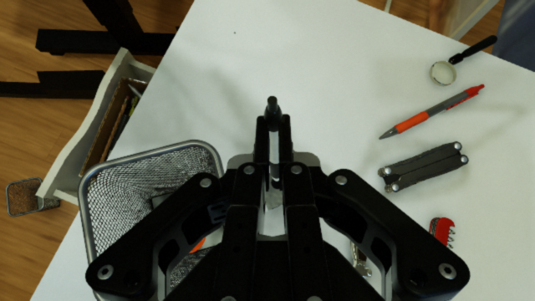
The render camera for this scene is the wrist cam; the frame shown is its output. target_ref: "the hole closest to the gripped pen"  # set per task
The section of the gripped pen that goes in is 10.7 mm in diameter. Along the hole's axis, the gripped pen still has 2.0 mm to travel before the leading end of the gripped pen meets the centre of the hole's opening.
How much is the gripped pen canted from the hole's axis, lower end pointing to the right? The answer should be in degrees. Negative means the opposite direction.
5.6

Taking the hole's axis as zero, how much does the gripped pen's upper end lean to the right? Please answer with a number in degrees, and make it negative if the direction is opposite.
-5.6

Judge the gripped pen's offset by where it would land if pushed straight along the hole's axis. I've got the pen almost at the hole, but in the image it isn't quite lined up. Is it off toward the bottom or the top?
top

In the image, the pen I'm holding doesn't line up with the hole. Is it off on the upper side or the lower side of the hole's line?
upper

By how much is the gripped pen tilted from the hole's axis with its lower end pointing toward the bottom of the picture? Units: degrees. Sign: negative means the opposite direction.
8.5

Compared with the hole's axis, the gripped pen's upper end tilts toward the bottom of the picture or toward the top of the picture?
up
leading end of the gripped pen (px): (276, 179)
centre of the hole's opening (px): (277, 182)
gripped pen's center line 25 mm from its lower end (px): (276, 171)
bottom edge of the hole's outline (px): (277, 189)
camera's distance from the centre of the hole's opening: 28.5 cm
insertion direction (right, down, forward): [-0.05, 0.21, 0.98]
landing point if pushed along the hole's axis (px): (276, 180)
